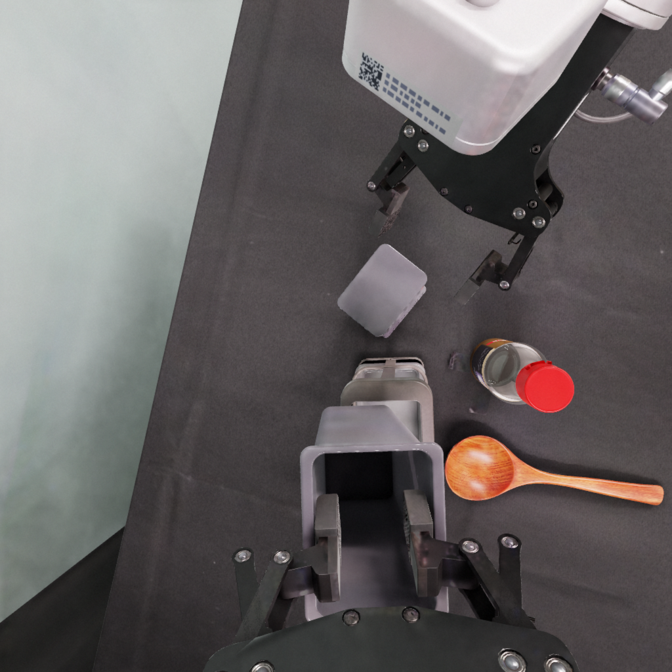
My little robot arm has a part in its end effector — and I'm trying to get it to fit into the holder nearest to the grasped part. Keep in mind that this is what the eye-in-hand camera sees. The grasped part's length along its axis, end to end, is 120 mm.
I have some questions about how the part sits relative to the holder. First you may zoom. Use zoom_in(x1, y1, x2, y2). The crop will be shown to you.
zoom_in(240, 360, 480, 600)
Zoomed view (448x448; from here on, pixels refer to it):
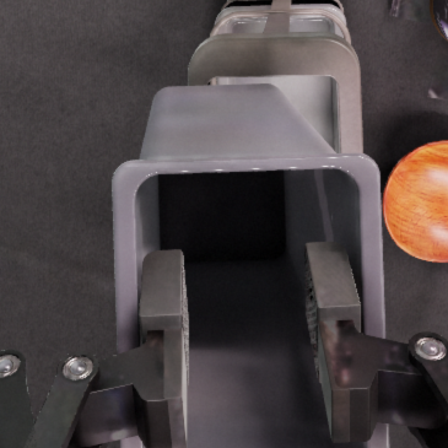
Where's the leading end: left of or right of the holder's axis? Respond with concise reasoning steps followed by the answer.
Leading end at (220, 173), holder at (274, 164)
Gap along the axis ≈ 20.1 mm
Pushed straight in, it lands at (225, 156)
Its miss has a component of 49.6 px left
Scale that way ≈ 2.89 px/mm
Offset = 49.6 / 2.89 = 17.2 mm
Answer: Left
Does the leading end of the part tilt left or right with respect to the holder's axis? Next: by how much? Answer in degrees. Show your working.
Leading end at (220, 173)
50 mm back along its center line: (229, 218)
If it were straight, that would be at (203, 227)
The difference has a component of 23.7 px right
At about 3.73 px/mm, that's 23.7 / 3.73 = 6.4 mm
Its tail end leans asin(6.4 / 50) = 7° that way, so its leading end points left
Answer: 7° left
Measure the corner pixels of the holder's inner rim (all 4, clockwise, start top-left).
(205, 77), (338, 74), (345, 253), (213, 252)
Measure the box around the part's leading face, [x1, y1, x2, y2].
[151, 82, 289, 265]
